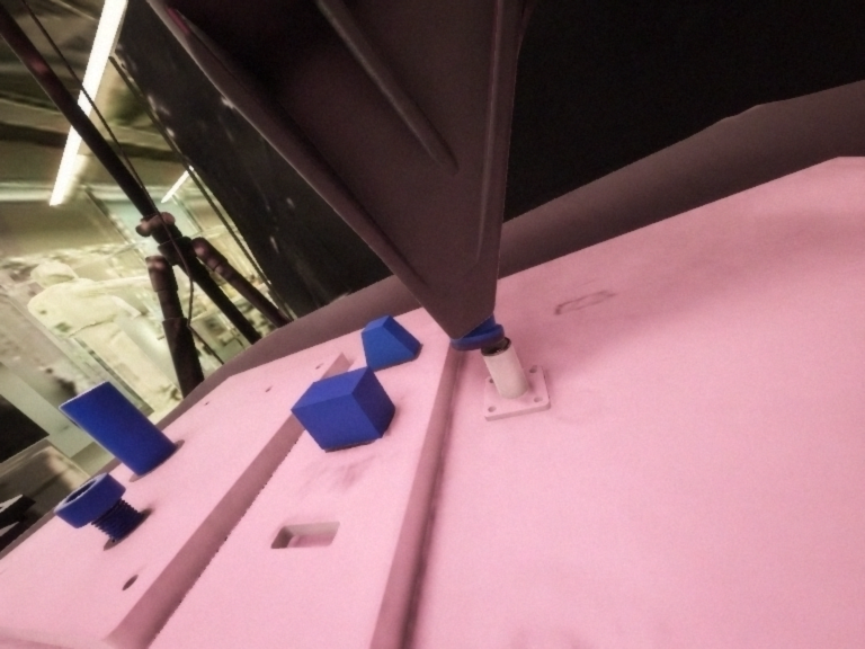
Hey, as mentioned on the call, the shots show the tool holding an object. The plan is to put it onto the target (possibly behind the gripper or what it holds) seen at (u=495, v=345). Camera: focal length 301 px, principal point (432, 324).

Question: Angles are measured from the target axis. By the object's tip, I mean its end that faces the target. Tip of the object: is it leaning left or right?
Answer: Left.
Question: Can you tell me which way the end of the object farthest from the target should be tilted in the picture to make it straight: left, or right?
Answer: Left
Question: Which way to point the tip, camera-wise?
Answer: Away from the camera.
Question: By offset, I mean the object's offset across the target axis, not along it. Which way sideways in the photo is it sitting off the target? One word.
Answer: left
